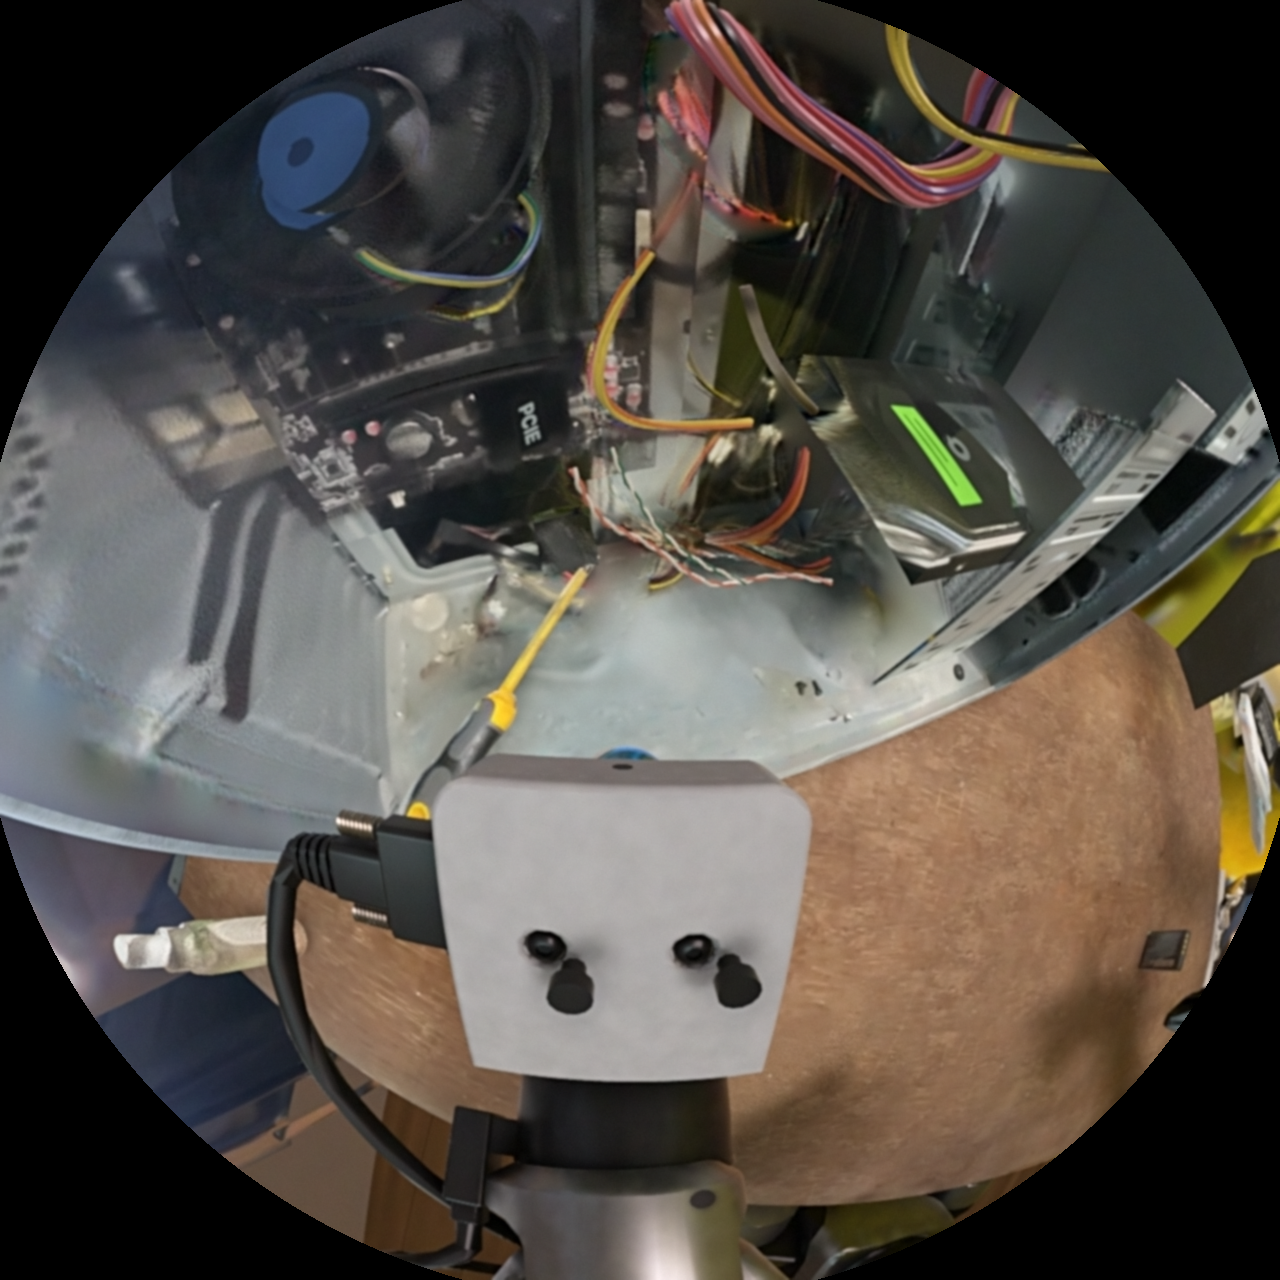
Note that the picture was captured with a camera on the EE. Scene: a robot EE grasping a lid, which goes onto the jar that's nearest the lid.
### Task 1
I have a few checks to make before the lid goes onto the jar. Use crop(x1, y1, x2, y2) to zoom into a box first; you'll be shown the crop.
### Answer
crop(540, 720, 710, 890)
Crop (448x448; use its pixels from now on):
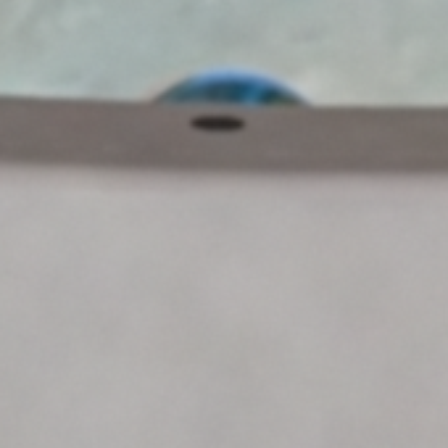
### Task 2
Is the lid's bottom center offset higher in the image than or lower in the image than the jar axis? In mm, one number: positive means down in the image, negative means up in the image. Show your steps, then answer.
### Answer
Bottom at (229, 186), jar at (198, 149)
Gap along the axis ≈ 28.9 mm
Pushed straight on, it lands at (230, 204)
Its miss has a component of 54.5 px down in the image
Scale that way ≈ 5.92 px/mm
Offset = 54.5 / 5.92 = 9.2 mm
Final answer: 9.2
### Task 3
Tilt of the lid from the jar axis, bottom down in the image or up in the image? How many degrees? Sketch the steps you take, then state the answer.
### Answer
Bottom at (229, 186)
10 mm back along its center line: (230, 199)
If it were straight, that would be at (228, 178)
The difference has a component of 20.5 px down in the image
At about 7.35 px/mm, that's 20.5 / 7.35 = 2.8 mm
Its top leans asin(2.8 / 10) = 16° that way, so its bottom points up in the image
Final answer: up, 16°
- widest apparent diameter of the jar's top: 164 px
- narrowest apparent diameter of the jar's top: 157 px
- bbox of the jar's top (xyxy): [118, 71, 279, 229]
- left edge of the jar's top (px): (117, 148)
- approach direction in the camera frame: [-0.02, 0.42, 0.91]
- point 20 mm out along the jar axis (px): (194, 132)
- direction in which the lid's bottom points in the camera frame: [-0.04, 0.15, 0.99]
